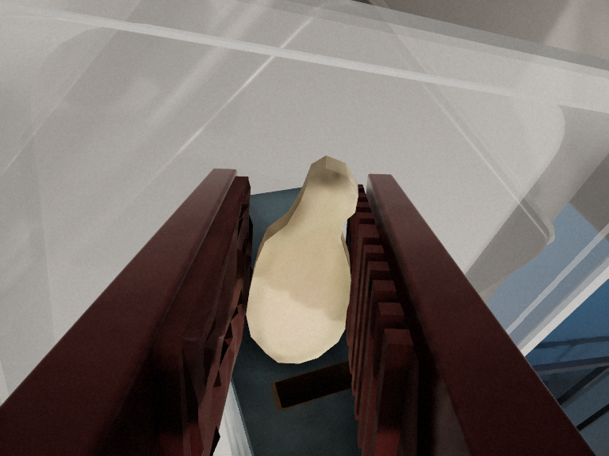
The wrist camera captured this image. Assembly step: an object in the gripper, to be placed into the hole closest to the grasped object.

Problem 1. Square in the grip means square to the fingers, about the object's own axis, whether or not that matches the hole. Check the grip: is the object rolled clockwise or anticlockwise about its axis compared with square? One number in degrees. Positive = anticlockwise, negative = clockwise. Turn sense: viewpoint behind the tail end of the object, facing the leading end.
5.2
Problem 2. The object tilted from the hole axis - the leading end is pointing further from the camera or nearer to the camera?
Nearer
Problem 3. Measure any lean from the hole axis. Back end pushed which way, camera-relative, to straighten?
Toward the camera.
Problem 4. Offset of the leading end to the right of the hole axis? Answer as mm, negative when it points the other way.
-7
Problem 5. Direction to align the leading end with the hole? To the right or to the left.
Right
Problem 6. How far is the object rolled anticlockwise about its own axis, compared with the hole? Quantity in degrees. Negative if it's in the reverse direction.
-18.1
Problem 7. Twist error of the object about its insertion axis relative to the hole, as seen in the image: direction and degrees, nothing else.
clockwise 18.1°
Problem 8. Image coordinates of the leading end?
[291, 357]
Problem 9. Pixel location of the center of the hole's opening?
[327, 380]
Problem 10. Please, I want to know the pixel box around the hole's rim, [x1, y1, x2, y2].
[273, 355, 379, 409]
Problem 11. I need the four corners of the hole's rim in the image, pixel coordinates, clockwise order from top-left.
[273, 382], [367, 355], [379, 379], [282, 409]
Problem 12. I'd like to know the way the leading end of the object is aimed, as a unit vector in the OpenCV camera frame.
[-0.15, 0.84, 0.52]
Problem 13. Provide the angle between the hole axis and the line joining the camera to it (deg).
29.0
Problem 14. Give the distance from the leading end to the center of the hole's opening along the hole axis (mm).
6
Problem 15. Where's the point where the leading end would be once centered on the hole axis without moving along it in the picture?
[332, 362]
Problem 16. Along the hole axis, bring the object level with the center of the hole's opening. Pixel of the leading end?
[287, 376]
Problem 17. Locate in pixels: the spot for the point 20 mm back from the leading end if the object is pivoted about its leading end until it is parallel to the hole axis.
[305, 279]
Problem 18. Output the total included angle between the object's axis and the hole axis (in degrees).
13.0
